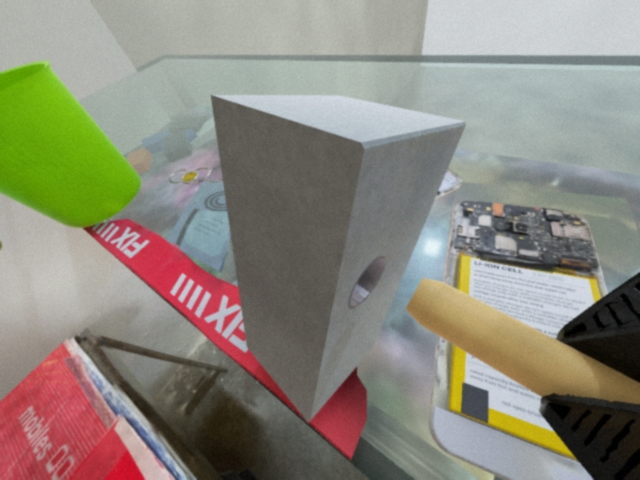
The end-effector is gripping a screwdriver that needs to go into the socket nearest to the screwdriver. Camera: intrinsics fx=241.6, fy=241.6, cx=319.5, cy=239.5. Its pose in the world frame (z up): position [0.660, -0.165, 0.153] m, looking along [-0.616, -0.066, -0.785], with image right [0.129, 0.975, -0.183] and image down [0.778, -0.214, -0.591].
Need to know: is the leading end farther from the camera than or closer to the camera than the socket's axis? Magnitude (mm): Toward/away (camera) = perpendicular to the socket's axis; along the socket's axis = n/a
Farther, 0.9 mm
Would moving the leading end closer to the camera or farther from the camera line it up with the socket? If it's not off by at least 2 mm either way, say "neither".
neither
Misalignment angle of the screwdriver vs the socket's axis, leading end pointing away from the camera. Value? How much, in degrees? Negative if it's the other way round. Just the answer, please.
-6.6
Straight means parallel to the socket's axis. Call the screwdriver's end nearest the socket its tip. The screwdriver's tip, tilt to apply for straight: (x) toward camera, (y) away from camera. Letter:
y
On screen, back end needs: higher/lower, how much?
Lower, 3.8°
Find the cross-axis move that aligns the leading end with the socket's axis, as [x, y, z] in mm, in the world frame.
[3.0, -3.6, -1.0]
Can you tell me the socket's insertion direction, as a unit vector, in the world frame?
[-0.77, -0.64, 0.00]
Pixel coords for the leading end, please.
(414, 293)
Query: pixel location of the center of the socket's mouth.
(368, 282)
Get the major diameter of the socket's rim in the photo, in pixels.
55 px
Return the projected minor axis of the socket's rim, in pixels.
16 px
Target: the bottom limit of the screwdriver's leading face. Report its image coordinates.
(404, 310)
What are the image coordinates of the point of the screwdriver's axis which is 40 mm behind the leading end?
(596, 394)
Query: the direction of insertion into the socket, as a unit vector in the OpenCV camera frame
[-0.72, -0.46, 0.52]
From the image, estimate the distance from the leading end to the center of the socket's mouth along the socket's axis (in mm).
12.2 mm
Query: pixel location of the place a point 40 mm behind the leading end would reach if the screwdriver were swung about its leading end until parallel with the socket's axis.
(604, 413)
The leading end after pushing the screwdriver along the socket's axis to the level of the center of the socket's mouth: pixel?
(377, 270)
